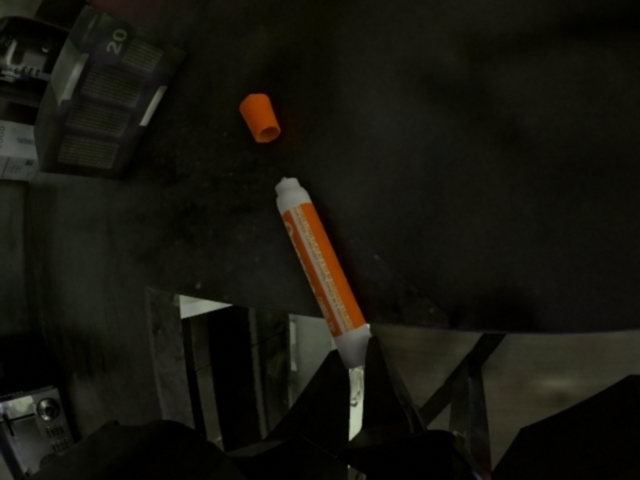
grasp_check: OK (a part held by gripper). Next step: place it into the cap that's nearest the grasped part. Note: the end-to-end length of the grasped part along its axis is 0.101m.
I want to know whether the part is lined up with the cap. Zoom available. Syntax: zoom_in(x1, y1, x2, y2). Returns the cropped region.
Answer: zoom_in(190, 100, 350, 260)
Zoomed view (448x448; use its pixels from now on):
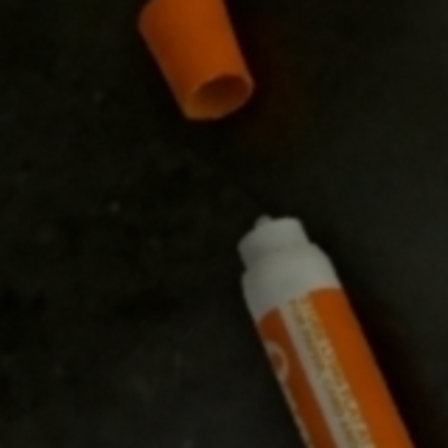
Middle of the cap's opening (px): (217, 97)
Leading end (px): (261, 217)
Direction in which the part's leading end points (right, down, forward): [-0.40, -0.90, 0.19]
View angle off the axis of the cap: 58°
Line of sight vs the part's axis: 66°
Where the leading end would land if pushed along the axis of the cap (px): (212, 105)
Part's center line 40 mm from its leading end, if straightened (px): (347, 411)

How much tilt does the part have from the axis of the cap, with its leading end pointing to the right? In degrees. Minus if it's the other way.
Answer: 1

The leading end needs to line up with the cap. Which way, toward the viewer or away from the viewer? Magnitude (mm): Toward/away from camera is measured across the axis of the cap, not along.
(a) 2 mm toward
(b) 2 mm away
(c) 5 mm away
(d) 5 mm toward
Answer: a
